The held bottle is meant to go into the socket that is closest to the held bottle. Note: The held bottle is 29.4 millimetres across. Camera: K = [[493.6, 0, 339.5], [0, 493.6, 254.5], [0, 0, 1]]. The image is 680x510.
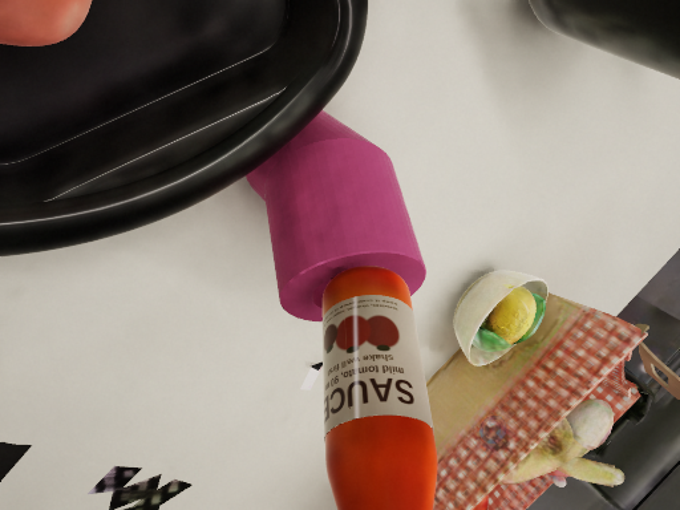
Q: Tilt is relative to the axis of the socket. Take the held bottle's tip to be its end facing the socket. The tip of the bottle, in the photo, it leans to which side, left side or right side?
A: right
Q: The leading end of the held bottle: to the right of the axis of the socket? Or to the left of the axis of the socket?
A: Right
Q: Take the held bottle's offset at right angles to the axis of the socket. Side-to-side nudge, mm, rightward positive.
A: -4.0 mm
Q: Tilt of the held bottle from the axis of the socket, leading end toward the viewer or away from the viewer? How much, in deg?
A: Away, 13.0 deg
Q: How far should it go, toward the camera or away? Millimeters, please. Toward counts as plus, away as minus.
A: -10.2 mm
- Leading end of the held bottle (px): [364, 286]
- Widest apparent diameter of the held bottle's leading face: 73 px
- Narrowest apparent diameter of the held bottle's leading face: 45 px
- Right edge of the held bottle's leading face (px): [401, 281]
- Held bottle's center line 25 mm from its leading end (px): [370, 351]
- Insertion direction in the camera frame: [-0.19, -0.85, 0.49]
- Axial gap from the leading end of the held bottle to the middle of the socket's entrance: 3.8 mm
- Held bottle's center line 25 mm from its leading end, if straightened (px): [382, 357]
